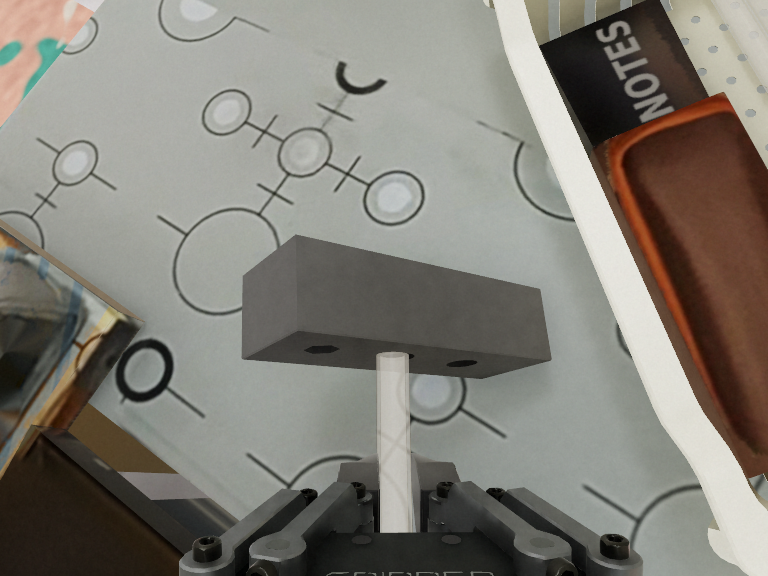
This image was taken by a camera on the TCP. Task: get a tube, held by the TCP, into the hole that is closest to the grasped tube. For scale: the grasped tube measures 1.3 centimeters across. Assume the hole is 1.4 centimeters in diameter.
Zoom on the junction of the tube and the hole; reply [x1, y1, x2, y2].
[290, 300, 460, 470]
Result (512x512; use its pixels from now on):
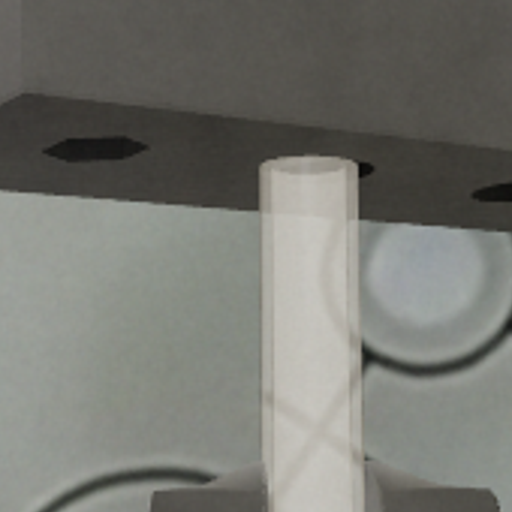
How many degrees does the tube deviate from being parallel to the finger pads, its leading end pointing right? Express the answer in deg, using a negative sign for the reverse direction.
0
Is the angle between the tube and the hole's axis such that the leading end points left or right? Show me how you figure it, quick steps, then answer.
Leading end at (308, 166)
30 mm back along its center line: (311, 399)
If it were straight, that would be at (325, 398)
The difference has a component of 13.5 px left
At about 7.88 px/mm, that's 13.5 / 7.88 = 1.7 mm
Its rear end leans asin(1.7 / 30) = 3° that way, so its leading end points right
Answer: right
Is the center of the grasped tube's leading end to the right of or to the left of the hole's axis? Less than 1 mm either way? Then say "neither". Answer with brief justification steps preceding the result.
Leading end at (308, 166), hole at (324, 172)
Gap along the axis ≈ 0.5 mm
Pushed straight in, it lands at (308, 162)
Its miss has a component of 15.8 px left
Scale that way ≈ 7.46 px/mm
Offset = 15.8 / 7.46 = 2.1 mm
Answer: left
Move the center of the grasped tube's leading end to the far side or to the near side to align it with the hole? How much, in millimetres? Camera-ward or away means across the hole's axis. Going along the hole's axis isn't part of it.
far side, 6.6 mm
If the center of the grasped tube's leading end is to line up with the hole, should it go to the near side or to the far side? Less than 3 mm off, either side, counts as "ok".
far side
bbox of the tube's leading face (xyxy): [259, 156, 357, 176]
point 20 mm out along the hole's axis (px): (335, 320)
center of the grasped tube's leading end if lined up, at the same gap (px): (324, 176)
